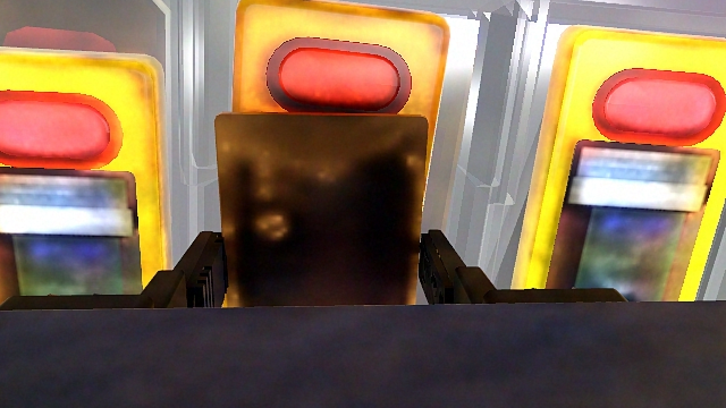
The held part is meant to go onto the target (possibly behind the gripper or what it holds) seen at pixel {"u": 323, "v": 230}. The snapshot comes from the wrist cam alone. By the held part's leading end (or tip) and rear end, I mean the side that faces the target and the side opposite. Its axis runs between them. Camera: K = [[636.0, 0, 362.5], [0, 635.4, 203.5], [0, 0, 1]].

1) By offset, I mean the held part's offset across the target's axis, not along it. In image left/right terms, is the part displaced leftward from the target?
Yes
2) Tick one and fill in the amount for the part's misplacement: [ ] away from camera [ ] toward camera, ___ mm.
Away from camera, 5.2 mm
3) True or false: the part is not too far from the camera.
False
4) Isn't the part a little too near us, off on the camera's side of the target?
No
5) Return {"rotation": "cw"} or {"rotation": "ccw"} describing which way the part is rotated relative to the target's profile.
{"rotation": "ccw"}
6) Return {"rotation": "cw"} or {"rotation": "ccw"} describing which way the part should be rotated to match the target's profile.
{"rotation": "cw"}
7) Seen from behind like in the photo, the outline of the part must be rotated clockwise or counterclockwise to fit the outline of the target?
clockwise
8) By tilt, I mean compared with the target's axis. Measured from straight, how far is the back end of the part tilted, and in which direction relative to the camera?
3°, away from the camera
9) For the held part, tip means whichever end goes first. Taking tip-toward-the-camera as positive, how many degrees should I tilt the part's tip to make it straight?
-3 degrees
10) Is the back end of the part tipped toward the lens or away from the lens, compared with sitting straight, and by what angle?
Away from the lens, 3°
